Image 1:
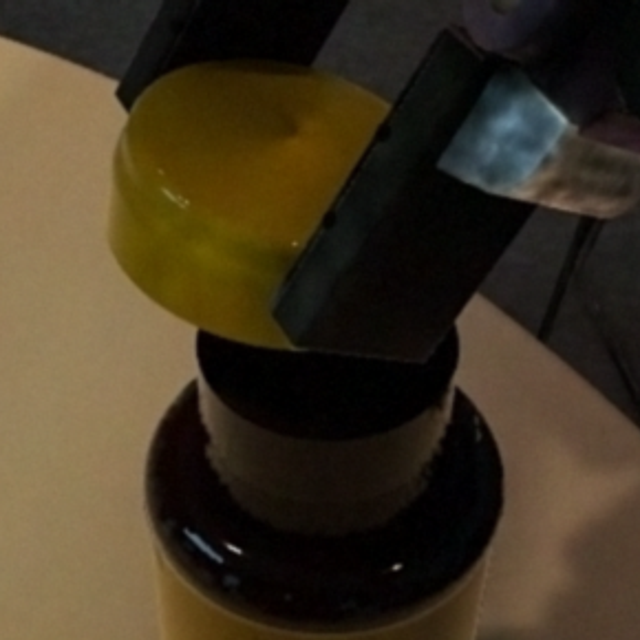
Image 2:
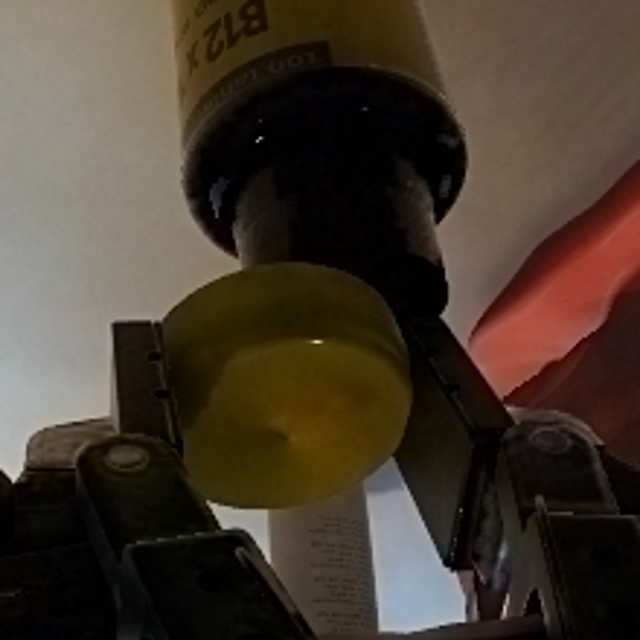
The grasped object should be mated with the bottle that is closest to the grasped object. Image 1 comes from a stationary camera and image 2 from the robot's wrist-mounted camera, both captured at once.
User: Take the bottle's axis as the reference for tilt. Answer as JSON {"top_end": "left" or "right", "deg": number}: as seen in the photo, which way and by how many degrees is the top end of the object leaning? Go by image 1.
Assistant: {"top_end": "right", "deg": 14}
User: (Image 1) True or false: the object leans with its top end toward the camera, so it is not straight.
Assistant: False
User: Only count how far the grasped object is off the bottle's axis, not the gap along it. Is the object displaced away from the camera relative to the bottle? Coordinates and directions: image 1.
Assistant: Yes
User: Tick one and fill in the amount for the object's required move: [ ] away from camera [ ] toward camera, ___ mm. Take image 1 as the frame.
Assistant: Toward camera, 9.8 mm
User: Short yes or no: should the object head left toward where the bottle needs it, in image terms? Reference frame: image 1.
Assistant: No
